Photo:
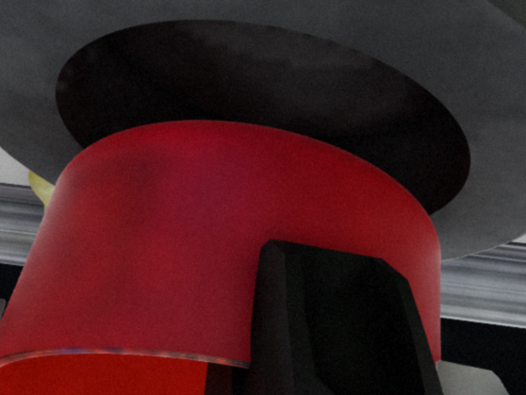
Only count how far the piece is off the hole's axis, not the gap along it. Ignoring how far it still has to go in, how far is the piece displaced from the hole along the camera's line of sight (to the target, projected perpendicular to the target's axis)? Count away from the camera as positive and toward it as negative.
+10.4 mm
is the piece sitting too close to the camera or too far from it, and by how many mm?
too far from the camera, 10.4 mm
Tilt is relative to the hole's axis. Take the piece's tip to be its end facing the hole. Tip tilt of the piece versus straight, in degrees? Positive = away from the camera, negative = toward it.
+4°
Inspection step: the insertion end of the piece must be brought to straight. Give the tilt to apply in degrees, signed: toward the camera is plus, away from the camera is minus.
4°
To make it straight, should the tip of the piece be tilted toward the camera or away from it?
The tip should be tilted 4° toward the camera.
